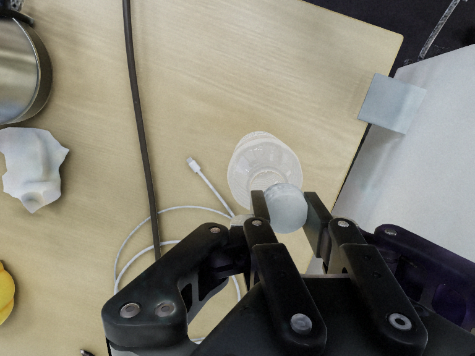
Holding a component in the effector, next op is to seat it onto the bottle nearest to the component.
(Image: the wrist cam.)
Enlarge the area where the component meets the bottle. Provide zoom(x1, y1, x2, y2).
zoom(210, 130, 320, 240)
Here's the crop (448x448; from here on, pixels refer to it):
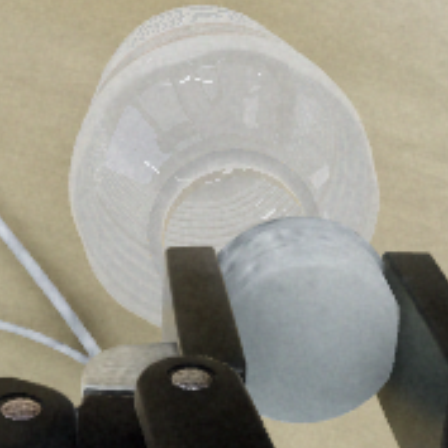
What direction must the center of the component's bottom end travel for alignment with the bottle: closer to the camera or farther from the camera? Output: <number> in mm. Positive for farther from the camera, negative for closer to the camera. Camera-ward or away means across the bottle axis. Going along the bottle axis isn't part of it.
-3.9
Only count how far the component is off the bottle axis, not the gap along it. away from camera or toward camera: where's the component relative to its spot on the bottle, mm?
away from camera, 3.9 mm
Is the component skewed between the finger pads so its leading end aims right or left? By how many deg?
1 deg left
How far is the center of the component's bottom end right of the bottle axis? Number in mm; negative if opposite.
5.5
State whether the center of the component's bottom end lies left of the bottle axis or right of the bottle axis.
Right
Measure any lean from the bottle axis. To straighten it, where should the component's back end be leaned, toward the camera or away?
It should be leaned toward the camera.
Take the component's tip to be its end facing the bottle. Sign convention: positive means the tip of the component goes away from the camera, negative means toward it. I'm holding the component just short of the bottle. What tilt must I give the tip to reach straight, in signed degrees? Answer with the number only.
10
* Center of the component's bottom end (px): x=293, y=305
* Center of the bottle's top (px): x=235, y=239
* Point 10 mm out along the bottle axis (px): x=239, y=254
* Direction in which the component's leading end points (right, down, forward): [-0.03, -0.36, 0.93]
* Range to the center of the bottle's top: 20.1 cm
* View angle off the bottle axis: 15 deg
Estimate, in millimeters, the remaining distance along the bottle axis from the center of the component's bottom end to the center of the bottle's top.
Can't tell exactly from nearly end-on: roughly 28 to 49 mm. A side view would settle it.
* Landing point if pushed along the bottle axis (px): x=272, y=250
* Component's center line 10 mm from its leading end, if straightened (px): x=302, y=327
